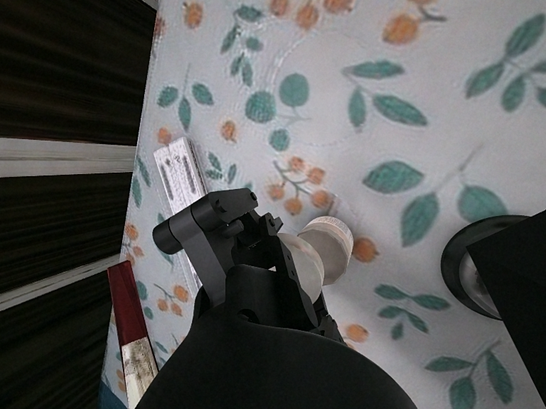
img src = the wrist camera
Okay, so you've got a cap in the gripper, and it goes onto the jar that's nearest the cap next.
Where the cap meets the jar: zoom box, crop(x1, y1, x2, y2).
crop(230, 180, 370, 320)
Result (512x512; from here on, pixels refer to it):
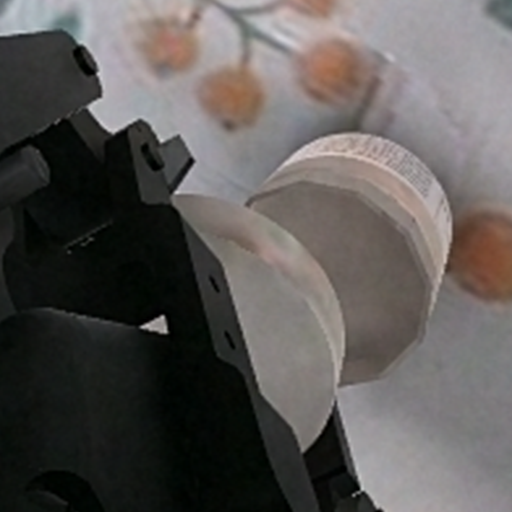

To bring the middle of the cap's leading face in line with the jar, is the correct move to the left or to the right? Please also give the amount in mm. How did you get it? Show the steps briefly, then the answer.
Leading end at [200, 320], jar at [317, 285]
Gap along the axis ≈ 31.5 mm
Pushed straight on, it lands at [249, 262]
Its miss has a component of 68.8 px to the left
Scale that way ≈ 4.4 px/mm
Offset = 68.8 / 4.4 = 15.6 mm
So: right, 15.6 mm

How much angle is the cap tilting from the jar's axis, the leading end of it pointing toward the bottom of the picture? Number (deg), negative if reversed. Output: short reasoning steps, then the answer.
Leading end at [200, 320]
10 mm back along its center line: [186, 351]
If it were straight, that would be at [180, 343]
The difference has a component of 7.1 px toward the bottom of the picture
At about 5.0 px/mm, that's 7.1 / 5.0 = 1.4 mm
Its rear end leans asin(1.4 / 10) = 8° that way, so its leading end points toward the top of the picture
So: -8

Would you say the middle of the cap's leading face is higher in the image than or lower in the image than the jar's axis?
higher

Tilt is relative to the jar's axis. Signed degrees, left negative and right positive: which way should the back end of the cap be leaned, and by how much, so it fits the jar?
-6°

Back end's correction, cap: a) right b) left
b
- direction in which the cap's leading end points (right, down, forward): [0.30, -0.32, 0.90]
